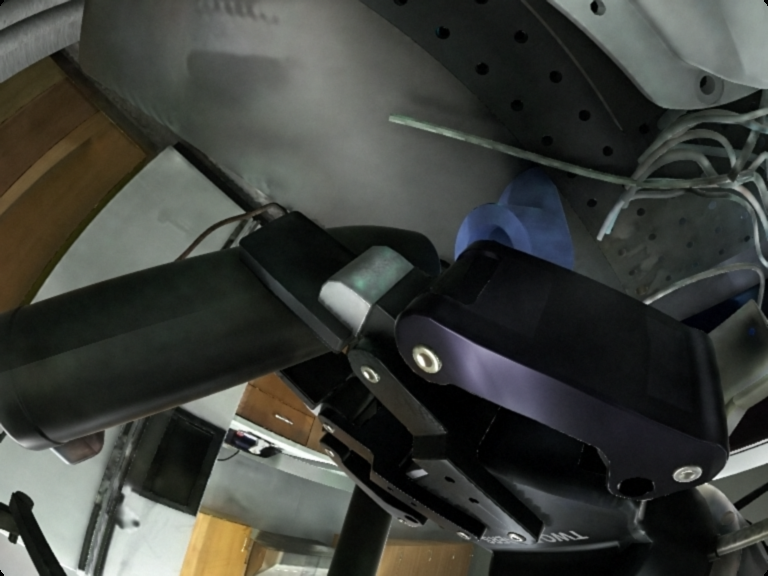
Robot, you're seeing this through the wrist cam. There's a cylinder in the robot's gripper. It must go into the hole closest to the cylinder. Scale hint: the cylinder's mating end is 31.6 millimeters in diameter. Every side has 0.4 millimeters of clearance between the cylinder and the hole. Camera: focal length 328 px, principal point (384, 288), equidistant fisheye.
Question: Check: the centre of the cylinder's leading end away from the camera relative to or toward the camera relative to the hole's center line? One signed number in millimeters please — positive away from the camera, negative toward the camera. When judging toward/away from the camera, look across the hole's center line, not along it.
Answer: 0.4

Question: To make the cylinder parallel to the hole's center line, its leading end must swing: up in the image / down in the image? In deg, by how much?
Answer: Down, 9 degrees

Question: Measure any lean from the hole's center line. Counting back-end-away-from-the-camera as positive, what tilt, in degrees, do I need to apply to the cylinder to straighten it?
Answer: 8 degrees

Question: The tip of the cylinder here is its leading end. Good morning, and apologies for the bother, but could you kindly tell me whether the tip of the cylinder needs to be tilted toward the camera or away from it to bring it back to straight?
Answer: Toward
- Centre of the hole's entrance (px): (488, 258)
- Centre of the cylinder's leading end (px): (420, 262)
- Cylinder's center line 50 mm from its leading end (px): (302, 295)
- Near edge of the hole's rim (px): (515, 257)
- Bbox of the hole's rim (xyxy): [465, 223, 515, 293]
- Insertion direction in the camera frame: [0.89, -0.09, 0.45]
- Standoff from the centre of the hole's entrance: 37.9 mm
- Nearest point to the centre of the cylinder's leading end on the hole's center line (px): (420, 262)
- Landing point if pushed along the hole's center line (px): (488, 258)
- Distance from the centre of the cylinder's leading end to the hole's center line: 0.4 mm
